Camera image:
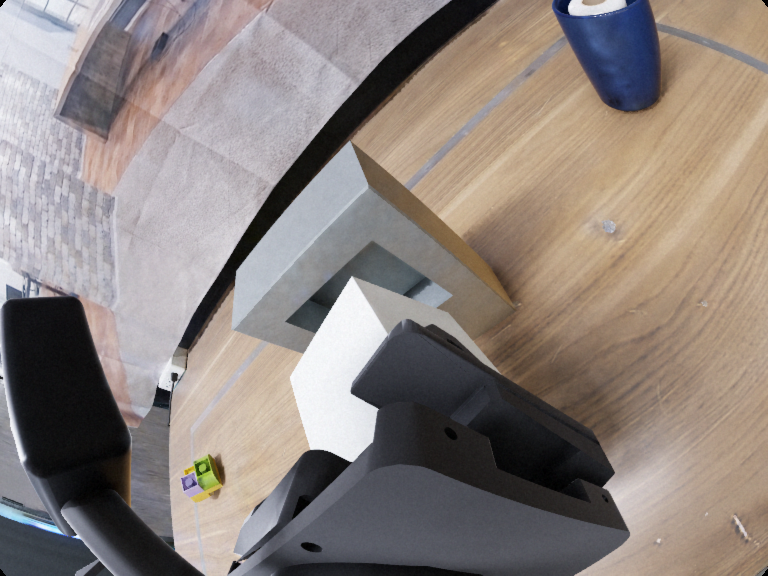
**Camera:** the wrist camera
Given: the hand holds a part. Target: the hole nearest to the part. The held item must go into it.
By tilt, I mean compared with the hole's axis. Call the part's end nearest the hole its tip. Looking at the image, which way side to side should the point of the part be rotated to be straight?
Right
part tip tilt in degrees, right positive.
-11
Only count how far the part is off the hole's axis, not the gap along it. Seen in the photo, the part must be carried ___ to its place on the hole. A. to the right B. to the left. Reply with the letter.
A
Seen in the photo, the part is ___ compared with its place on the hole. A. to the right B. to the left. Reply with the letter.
B
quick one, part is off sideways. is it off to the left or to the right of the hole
to the left
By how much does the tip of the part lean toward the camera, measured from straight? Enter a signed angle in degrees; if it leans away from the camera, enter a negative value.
-10°
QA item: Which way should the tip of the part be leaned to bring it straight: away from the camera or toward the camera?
The tip should be leaned 10° toward the camera.
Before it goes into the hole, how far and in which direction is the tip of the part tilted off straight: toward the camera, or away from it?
10° away from the camera
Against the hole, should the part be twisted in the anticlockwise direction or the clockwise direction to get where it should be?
clockwise
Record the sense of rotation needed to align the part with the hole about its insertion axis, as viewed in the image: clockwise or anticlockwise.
clockwise
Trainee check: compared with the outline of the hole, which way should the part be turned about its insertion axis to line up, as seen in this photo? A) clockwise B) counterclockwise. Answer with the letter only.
A
